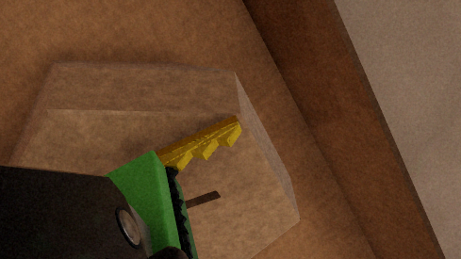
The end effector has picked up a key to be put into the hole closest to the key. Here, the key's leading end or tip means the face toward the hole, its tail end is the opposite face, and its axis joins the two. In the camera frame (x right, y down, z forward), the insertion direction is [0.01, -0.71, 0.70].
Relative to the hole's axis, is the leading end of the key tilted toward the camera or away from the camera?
Away
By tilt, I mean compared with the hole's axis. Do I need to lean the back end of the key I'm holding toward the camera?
No.
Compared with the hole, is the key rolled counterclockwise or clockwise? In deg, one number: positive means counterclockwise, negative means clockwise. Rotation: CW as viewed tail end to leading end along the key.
-1
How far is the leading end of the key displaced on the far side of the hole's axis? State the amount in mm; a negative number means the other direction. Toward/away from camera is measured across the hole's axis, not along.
-31.2
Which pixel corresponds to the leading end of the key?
[151, 158]
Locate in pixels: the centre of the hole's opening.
[146, 218]
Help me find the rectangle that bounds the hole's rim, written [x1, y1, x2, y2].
[79, 190, 221, 243]
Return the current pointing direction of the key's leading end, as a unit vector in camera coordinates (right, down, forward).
[-0.02, -0.57, 0.82]
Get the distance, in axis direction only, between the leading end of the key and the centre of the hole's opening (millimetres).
4.4
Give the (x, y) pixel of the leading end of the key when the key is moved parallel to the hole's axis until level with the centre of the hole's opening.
[152, 147]
